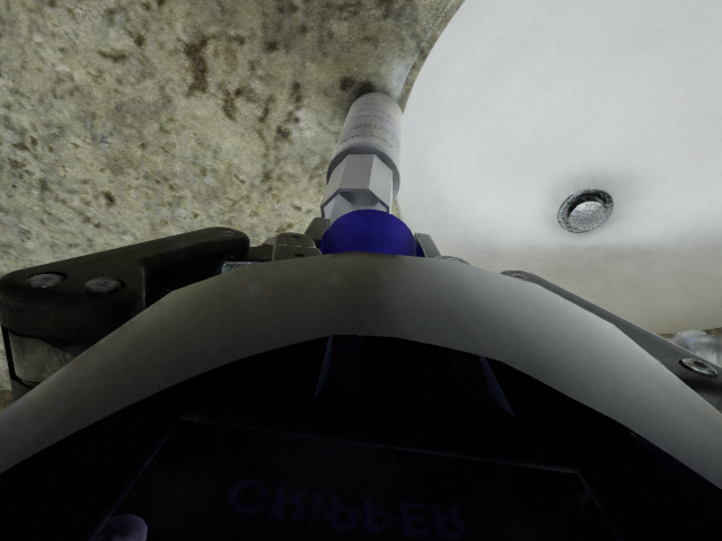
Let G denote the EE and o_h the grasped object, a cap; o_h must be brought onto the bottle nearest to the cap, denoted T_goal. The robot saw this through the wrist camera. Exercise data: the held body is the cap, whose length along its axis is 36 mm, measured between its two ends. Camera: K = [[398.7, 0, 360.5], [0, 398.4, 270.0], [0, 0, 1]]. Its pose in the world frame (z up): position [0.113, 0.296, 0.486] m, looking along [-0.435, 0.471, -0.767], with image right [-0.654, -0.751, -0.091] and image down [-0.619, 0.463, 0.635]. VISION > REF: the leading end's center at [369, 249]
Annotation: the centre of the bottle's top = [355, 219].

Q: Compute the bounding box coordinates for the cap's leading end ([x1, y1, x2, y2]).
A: [323, 209, 416, 284]

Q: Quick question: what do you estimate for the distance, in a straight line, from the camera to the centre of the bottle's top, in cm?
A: 16.6 cm

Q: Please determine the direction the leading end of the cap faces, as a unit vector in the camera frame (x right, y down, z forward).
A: [0.08, -0.63, 0.77]

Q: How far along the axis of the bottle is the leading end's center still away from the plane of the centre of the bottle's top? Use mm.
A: 14.8 mm

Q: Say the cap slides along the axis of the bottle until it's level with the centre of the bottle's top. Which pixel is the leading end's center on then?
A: [372, 228]

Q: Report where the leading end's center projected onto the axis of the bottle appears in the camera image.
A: [351, 240]

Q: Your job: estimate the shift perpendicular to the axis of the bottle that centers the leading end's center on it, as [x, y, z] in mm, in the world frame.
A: [7.6, 2.7, 0.0]

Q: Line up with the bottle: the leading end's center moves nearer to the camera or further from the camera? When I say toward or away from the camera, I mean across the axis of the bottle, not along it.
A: Nearer

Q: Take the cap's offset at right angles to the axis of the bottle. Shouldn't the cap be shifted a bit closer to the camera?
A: Yes

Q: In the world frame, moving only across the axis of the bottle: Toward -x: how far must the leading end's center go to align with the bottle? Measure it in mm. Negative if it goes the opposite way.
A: -7.6

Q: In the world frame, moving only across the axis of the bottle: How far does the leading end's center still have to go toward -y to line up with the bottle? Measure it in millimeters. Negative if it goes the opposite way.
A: -2.7

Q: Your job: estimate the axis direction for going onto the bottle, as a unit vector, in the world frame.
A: [0.00, 0.00, -1.00]

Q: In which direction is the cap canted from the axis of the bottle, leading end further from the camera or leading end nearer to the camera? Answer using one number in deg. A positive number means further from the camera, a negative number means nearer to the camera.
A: 1

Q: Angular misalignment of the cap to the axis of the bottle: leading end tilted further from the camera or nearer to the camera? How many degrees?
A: 1° further

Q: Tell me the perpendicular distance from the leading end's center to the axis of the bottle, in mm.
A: 8.0
